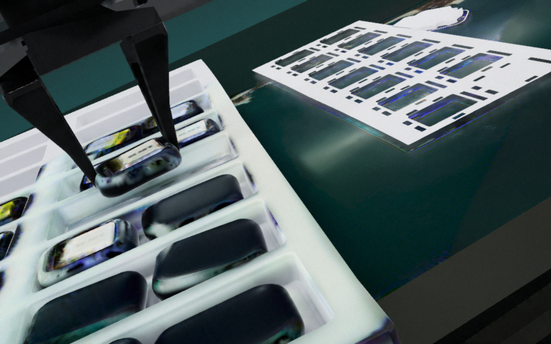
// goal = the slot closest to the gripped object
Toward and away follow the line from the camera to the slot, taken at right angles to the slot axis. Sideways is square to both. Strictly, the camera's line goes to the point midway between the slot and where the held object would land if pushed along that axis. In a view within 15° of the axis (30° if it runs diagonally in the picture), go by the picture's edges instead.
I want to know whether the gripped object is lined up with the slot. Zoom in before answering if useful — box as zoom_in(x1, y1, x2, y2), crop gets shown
zoom_in(0, 10, 310, 320)
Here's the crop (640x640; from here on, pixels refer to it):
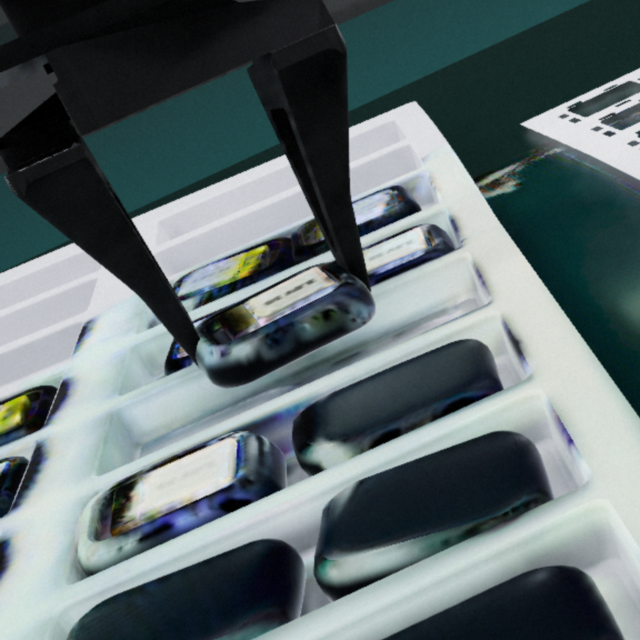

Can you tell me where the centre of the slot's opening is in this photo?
[293, 357]

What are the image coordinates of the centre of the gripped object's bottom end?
[290, 342]

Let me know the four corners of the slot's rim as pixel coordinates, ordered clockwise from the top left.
[107, 410], [466, 252], [496, 300], [92, 479]

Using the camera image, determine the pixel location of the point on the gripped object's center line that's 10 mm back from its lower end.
[275, 312]

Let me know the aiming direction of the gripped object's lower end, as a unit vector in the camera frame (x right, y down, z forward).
[0.34, 0.86, 0.38]

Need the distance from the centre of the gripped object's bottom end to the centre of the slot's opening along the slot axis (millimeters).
3.3 mm

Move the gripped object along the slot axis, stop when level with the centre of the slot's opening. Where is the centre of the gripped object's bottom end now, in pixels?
[295, 352]

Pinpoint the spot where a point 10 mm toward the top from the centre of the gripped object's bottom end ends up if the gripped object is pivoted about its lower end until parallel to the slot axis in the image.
[275, 312]

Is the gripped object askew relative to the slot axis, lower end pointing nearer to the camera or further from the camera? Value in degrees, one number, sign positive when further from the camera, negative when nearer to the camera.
-0.6

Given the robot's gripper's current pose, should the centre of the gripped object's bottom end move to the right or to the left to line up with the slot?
Left

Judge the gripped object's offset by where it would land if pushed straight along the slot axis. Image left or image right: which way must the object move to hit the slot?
Image left

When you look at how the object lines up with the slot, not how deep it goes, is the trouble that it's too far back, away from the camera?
Yes

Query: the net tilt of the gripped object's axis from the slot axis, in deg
0.6°
